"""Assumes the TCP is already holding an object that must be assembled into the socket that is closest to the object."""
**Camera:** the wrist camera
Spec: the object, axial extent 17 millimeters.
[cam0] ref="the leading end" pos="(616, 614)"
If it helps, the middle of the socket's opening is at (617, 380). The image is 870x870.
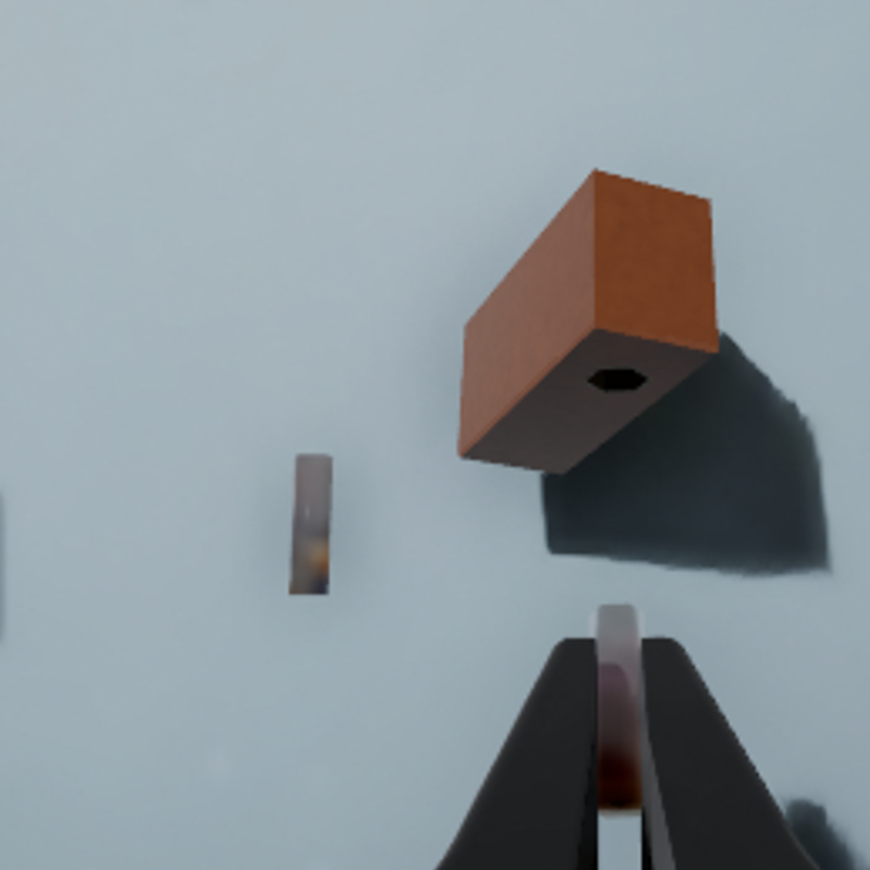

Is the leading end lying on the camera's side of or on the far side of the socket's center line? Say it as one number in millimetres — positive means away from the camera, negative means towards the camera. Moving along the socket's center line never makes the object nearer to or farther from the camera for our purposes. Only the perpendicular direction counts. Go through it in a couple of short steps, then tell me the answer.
Leading end at (616, 614), socket at (617, 380)
Gap along the axis ≈ 19.5 mm
Pushed straight in, it lands at (615, 413)
Its miss has a component of 33.7 px away from the camera
Scale that way ≈ 4.25 px/mm
Offset = 33.7 / 4.25 = 7.9 mm
So: 7.9

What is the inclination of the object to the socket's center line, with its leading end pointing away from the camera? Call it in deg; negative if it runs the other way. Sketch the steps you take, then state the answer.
If it were straight, the object would be seen about 76° from end-on
It's seen about 64° from end-on
Its rear end leans 76 - 64 = 12° towards the camera, so its leading end points away from the camera
So: 12

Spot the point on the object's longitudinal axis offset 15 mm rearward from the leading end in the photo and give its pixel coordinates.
(619, 785)

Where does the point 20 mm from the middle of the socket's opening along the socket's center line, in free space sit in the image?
(619, 596)

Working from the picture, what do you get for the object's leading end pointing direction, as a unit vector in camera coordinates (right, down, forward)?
[0.00, -0.75, 0.66]
